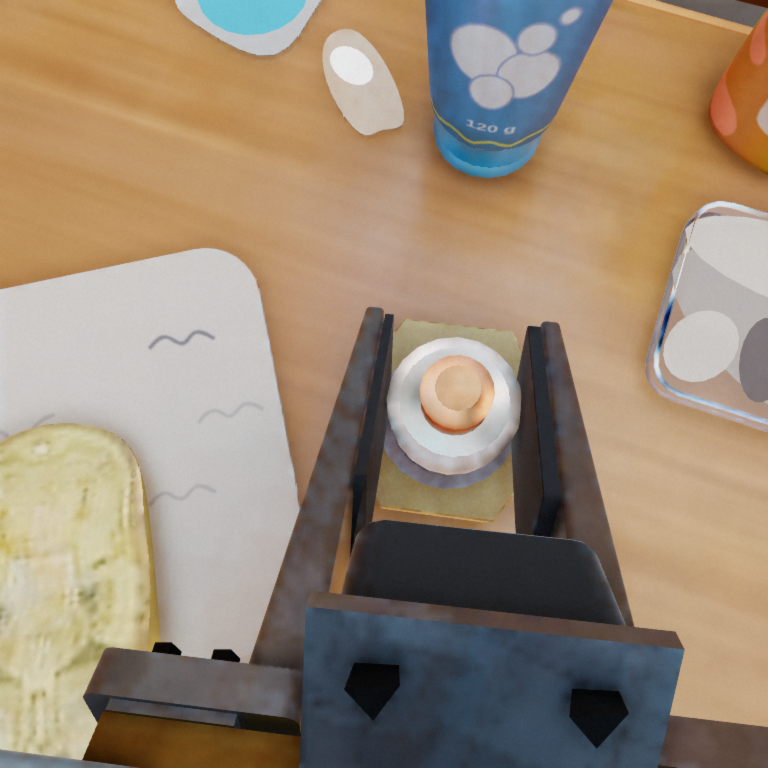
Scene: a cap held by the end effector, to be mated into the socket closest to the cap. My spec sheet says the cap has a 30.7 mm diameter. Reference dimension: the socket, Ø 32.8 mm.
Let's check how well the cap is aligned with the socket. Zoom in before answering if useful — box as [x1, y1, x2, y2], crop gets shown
[310, 300, 540, 530]
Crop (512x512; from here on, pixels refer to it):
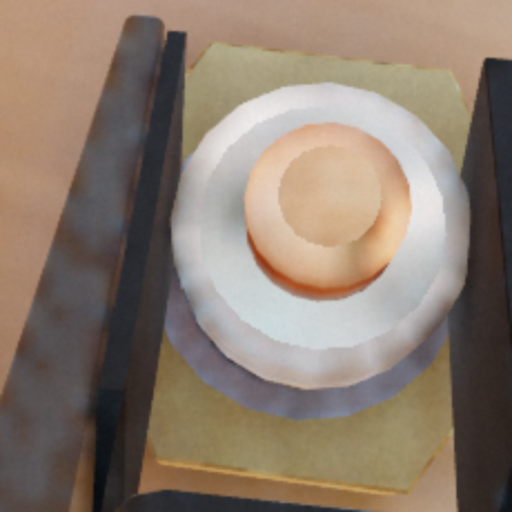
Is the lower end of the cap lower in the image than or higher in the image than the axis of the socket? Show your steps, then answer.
Leading end at (314, 252), socket at (306, 259)
Gap along the axis ≈ 22.5 mm
Pushed straight in, it lands at (302, 280)
Its miss has a component of 20.3 px down in the image
Scale that way ≈ 7.68 px/mm
Offset = 20.3 / 7.68 = 2.6 mm
=> lower
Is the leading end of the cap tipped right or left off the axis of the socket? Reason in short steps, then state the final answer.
Leading end at (314, 252)
30 mm back along its center line: (326, 207)
If it were straight, that would be at (335, 202)
The difference has a component of 9.2 px left
At about 10.63 px/mm, that's 9.2 / 10.63 = 0.9 mm
Its rear end leans asin(0.9 / 30) = 2° that way, so its leading end points right
=> right
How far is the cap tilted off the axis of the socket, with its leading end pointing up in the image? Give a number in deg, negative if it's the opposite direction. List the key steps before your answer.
Leading end at (314, 252)
30 mm back along its center line: (326, 207)
If it were straight, that would be at (335, 202)
The difference has a component of 5.3 px down in the image
At about 10.41 px/mm, that's 5.3 / 10.41 = 0.5 mm
Its rear end leans asin(0.5 / 30) = 1° that way, so its leading end points up in the image
=> +1
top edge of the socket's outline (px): (304, 134)
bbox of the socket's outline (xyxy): [179, 136, 434, 387]
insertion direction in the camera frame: [0.03, 0.20, 0.98]
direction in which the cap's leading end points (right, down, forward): [0.06, 0.19, 0.98]
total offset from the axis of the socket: 2.7 mm
